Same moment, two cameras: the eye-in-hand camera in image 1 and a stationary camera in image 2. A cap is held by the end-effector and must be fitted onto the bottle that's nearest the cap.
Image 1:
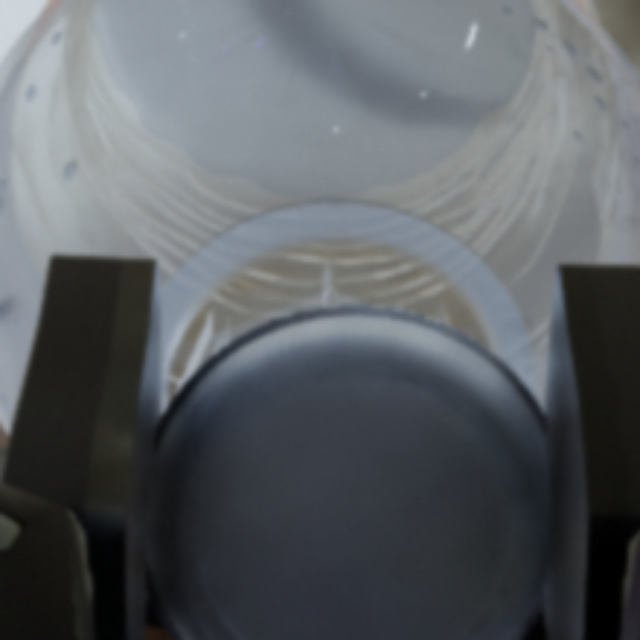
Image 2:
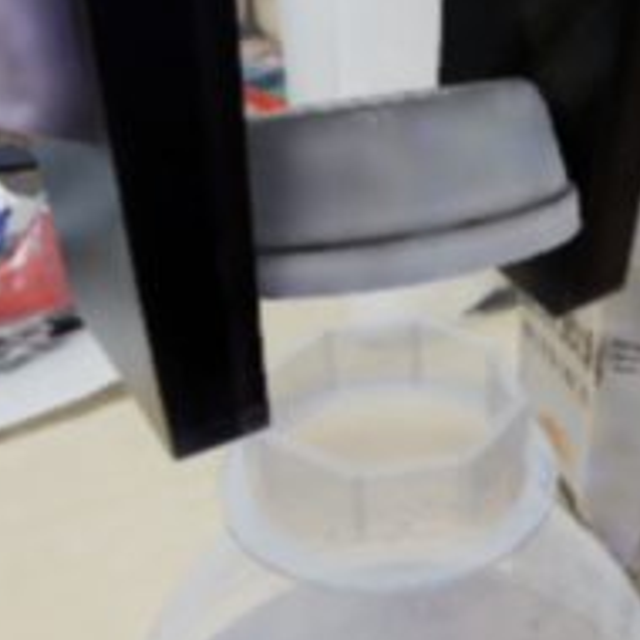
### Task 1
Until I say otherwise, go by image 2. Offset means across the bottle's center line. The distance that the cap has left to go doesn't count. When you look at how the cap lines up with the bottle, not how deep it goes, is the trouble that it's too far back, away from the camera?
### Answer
Yes

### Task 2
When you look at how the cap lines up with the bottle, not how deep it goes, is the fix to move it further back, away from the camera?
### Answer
No

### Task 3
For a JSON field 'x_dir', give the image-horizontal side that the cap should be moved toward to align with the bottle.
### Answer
left

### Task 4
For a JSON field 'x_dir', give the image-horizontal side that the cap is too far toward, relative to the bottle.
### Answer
right

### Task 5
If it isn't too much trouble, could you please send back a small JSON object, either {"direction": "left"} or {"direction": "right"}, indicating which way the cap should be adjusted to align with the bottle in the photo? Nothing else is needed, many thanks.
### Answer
{"direction": "left"}

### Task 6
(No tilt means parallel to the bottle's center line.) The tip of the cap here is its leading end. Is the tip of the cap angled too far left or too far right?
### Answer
Too far right

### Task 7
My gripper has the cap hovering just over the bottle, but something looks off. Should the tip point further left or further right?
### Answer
Further left.

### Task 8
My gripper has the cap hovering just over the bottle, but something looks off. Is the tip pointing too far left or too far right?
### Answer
Too far right.

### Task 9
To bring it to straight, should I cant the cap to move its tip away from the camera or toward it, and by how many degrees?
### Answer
Tip away from the camera, 15°

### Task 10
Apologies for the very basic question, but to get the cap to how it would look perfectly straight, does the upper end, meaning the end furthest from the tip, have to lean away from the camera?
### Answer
No

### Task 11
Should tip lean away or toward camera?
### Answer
away
